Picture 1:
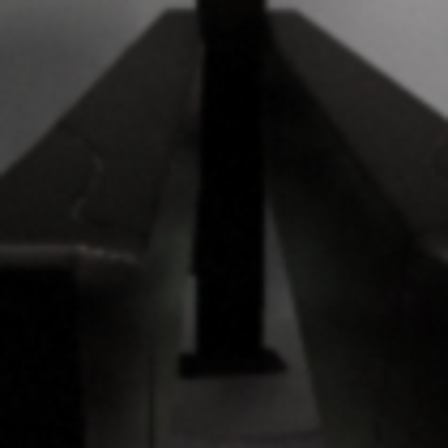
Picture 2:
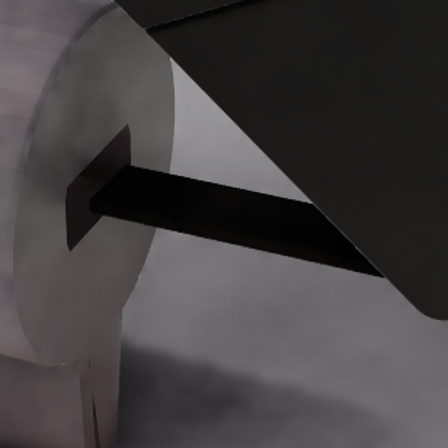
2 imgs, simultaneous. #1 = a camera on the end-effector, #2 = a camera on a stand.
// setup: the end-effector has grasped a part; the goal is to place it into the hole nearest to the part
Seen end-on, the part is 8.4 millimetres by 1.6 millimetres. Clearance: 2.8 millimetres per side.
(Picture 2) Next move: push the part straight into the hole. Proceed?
Not yet. Twist the part 5° anticlockwise, as seen from its back end. Then slide it straight in.
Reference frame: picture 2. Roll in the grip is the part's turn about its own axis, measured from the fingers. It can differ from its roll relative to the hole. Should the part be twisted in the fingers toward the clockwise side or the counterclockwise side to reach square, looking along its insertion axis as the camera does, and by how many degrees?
the clockwise side, 6 degrees
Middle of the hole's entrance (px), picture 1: x=228, y=362
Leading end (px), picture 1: x=229, y=356
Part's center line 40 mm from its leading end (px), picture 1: x=232, y=30
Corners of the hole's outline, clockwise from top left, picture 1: x=166, y=353, x=273, y=347, x=291, y=372, x=178, y=379
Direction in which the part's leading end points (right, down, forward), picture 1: [-0.01, 1.00, 0.07]
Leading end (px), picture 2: x=106, y=187
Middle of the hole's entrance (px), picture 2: x=99, y=186
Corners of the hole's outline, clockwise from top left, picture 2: x=130, y=120, x=131, y=184, x=67, y=255, x=64, y=189
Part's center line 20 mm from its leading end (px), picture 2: x=307, y=231
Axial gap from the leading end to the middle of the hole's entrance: 0.8 mm
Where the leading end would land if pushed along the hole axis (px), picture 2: x=98, y=186
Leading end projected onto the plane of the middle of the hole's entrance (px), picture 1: x=228, y=363
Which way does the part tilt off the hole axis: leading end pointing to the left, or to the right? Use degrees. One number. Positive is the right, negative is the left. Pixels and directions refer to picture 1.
1
